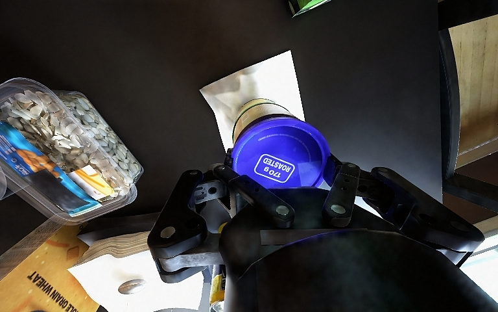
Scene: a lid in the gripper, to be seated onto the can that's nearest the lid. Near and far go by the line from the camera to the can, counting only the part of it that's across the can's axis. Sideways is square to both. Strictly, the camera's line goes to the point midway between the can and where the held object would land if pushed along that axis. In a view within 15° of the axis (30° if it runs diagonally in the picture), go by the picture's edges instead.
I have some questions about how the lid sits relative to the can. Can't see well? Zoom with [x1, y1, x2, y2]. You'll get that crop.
[180, 100, 350, 270]
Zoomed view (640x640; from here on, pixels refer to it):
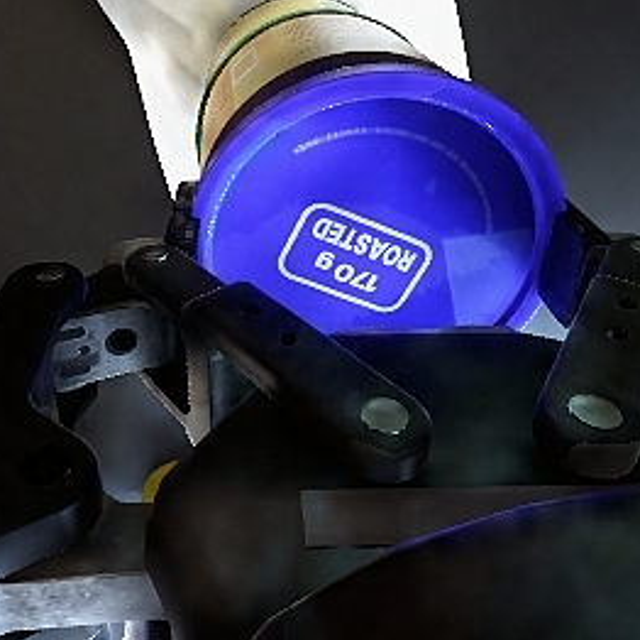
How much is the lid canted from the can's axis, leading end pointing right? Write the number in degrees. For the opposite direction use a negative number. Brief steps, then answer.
Leading end at [369, 243]
10 mm back along its center line: [377, 265]
If it were straight, that would be at [379, 265]
The difference has a component of 2.1 px left
At about 4.46 px/mm, that's 2.1 / 4.46 = 0.5 mm
Its back end leans asin(0.5 / 10) = 3° that way, so its leading end points right
Final answer: 3
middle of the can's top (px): [354, 208]
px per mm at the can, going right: 3.8
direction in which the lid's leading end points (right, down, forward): [-0.02, -0.45, 0.89]
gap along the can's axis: 17.2 mm
